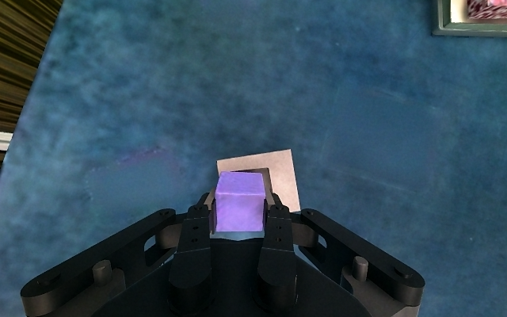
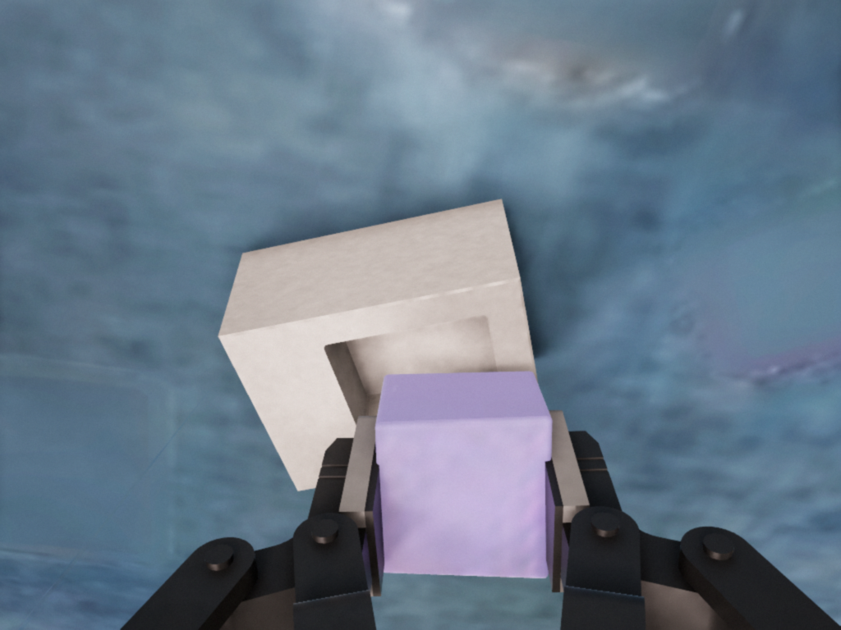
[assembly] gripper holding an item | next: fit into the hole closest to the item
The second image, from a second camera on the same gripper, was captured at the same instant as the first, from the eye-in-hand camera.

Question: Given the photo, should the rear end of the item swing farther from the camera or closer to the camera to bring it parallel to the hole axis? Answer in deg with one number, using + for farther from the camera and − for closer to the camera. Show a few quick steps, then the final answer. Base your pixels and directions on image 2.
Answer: If it were straight, the item would be seen about 48° from end-on
It's seen about 21° from end-on
Its rear end leans 48 - 21 = 27° closer to the camera, so its leading end points farther from the camera
Answer: 27
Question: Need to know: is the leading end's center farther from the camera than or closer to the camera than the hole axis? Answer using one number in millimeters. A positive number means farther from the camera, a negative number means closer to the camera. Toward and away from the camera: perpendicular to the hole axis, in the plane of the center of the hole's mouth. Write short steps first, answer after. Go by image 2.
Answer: Leading end at (460, 438), hole at (421, 387)
Gap along the axis ≈ 17.3 mm
Pushed straight in, it lands at (455, 392)
Its miss has a component of 7.1 px farther from the camera
Scale that way ≈ 2.61 px/mm
Offset = 7.1 / 2.61 = 2.7 mm
Answer: 2.7
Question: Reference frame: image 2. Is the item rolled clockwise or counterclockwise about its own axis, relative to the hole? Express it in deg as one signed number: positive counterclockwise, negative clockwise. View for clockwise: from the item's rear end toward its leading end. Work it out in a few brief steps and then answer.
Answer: Across its leading end, its midline runs from (387, 440) to (533, 437)
Matched to the hole, that would run from (388, 452) to (532, 425)
So it's rolled about 10° clockwise
Answer: -10
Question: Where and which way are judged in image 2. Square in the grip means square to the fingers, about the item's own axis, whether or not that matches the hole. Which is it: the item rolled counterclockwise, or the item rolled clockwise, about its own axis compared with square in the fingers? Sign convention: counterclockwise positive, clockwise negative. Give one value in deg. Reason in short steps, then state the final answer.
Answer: Across its leading end, its midline runs from (387, 440) to (533, 437)
Square in the fingers, that would run from (387, 440) to (533, 436)
So it's rolled about 0°
Answer: 0
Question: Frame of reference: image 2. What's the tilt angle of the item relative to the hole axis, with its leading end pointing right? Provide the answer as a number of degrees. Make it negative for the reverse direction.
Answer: 2
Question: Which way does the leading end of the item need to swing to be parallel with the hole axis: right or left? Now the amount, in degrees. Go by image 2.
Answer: 2° left
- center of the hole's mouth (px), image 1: (251, 188)
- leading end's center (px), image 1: (241, 188)
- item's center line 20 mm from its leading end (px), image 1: (240, 201)
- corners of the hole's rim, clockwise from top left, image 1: (227, 172), (268, 165), (275, 205), (233, 212)
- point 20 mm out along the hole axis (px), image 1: (251, 191)
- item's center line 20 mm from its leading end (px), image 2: (461, 470)
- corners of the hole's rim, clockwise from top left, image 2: (322, 345), (486, 314), (509, 424), (364, 449)
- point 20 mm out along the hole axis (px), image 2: (423, 442)
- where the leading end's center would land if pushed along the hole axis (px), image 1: (242, 186)
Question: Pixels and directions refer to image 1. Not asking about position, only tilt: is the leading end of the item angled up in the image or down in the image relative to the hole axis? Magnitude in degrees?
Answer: 27° up
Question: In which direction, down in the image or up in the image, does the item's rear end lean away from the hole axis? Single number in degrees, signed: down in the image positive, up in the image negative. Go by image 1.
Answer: 27
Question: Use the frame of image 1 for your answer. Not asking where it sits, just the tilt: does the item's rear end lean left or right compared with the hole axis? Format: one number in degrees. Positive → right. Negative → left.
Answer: 2
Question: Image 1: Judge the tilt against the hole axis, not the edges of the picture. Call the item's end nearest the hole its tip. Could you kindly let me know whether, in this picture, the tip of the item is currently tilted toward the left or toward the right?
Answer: The tip is tilted toward the left.
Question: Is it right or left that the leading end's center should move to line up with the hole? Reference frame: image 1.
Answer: right
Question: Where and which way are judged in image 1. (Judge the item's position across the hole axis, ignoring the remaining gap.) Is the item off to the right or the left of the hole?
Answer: It's off to the left.
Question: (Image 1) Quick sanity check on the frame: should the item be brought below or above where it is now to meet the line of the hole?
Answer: Below
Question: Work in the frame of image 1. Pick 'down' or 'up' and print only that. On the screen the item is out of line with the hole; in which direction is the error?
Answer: up
